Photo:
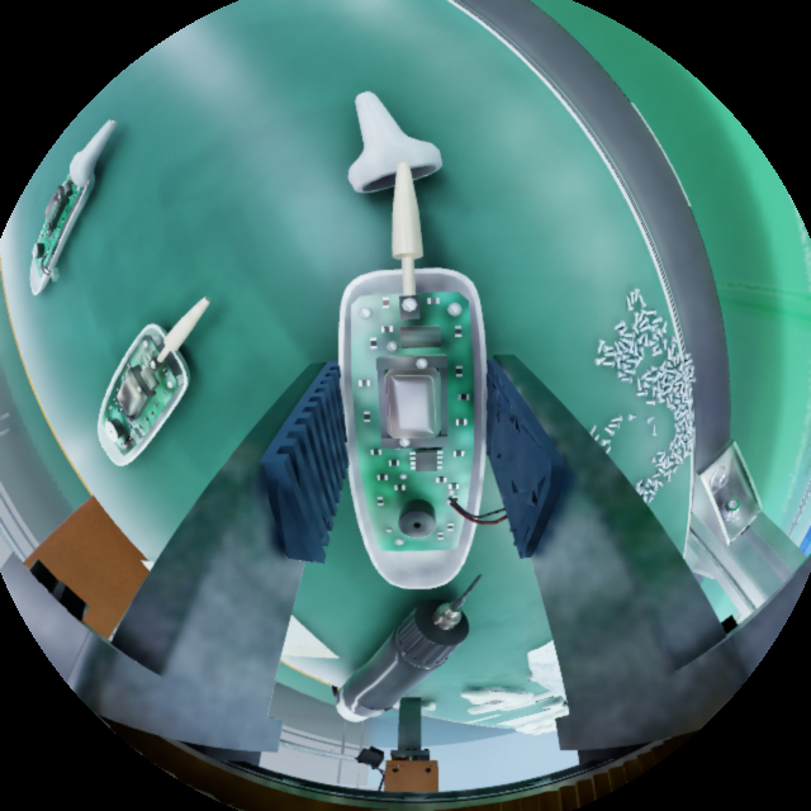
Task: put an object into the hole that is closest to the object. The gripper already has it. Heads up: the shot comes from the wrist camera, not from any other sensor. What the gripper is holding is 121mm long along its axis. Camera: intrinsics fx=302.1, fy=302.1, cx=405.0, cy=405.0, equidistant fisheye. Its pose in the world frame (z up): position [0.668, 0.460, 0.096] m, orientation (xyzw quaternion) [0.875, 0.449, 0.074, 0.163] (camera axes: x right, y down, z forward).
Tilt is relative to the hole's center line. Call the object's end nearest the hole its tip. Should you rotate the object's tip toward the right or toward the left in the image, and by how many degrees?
Toward the left, 15.1°

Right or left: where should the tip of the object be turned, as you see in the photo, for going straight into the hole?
left

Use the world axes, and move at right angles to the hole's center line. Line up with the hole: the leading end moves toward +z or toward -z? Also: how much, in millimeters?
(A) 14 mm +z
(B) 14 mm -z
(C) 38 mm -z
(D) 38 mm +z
B

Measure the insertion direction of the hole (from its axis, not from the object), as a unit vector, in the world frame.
[-0.96, 0.30, 0.00]

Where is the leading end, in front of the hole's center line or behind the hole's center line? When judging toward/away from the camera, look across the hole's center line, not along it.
in front

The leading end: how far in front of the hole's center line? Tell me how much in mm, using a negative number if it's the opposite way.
14

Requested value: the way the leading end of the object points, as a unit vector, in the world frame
[-0.83, 0.55, -0.12]

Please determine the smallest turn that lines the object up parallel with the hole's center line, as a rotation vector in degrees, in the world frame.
[2, 7, 16]

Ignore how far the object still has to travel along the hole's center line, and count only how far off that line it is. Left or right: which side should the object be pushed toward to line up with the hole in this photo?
left

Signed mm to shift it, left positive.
2 mm

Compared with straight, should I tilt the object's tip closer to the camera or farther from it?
Closer to the camera.

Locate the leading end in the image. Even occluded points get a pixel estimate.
x=403, y=165

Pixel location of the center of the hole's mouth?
x=399, y=177

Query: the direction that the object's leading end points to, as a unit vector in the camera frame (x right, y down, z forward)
[-0.04, -0.97, -0.23]

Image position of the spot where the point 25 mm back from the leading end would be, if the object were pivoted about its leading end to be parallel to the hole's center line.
x=437, y=256

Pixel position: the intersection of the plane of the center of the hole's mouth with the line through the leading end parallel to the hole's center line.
x=400, y=157
